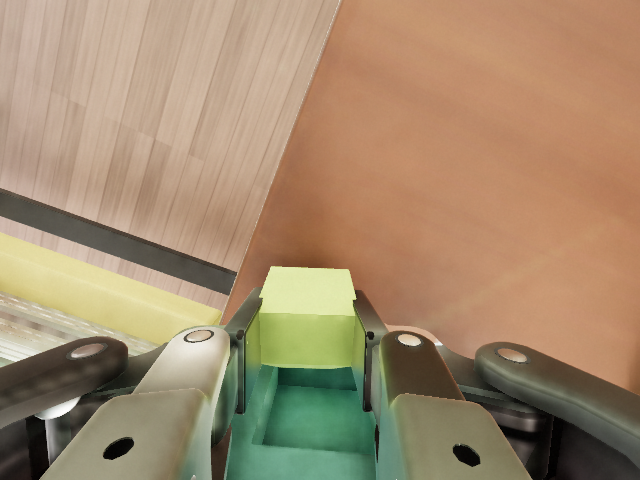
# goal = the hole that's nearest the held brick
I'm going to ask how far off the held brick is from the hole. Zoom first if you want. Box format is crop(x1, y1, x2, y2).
crop(180, 180, 480, 480)
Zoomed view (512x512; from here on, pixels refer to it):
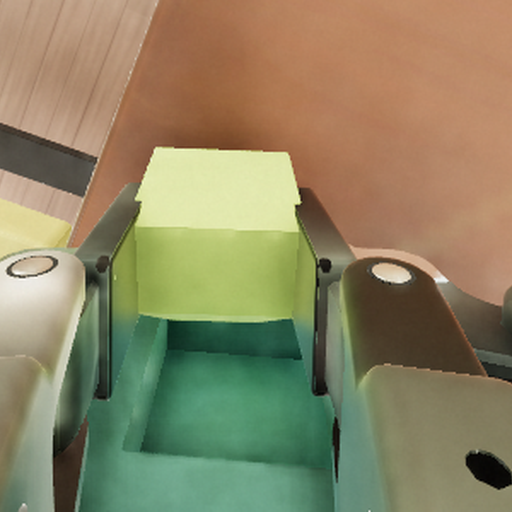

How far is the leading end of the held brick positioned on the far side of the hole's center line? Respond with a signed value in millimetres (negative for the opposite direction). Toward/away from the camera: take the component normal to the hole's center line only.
17.9

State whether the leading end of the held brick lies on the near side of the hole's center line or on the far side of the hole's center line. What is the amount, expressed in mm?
far side, 17.9 mm

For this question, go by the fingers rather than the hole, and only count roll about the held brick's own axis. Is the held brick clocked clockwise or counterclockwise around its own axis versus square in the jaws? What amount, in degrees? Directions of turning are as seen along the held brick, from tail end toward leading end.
0°

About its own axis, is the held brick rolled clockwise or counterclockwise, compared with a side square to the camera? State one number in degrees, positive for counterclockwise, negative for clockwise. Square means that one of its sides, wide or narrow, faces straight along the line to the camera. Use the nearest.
-1

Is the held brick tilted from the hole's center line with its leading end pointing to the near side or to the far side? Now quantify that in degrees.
far side, 5°

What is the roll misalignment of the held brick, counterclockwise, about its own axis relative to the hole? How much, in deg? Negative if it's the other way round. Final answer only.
3

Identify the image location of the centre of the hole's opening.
[241, 366]

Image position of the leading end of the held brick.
[216, 276]

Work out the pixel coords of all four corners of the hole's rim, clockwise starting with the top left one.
[167, 297], [322, 308], [354, 471], [120, 451]

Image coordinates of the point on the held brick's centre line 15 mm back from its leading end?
[218, 219]

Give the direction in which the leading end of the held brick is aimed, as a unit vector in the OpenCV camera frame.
[-0.05, 0.94, 0.33]

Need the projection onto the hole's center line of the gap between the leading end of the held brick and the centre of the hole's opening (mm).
6.5 mm

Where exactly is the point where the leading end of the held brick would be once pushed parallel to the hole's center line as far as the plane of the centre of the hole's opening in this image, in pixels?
[215, 301]
